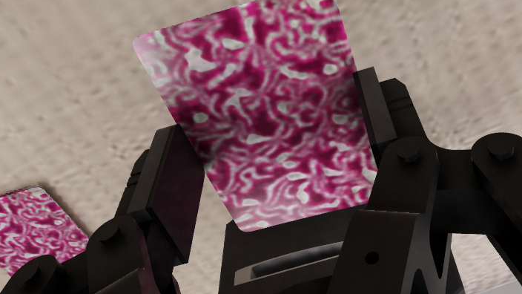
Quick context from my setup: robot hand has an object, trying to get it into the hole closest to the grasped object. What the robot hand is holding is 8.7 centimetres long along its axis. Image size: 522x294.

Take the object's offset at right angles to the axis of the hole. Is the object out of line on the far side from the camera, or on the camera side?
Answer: On the camera side, 1.1 mm.
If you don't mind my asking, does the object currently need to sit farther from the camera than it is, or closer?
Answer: farther
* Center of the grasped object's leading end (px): (317, 214)
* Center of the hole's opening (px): (327, 250)
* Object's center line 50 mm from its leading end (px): (272, 112)
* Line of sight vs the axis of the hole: 38 deg
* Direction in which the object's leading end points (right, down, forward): [0.29, 0.80, 0.53]
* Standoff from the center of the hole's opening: 21.9 mm
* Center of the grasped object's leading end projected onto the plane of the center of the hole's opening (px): (333, 250)
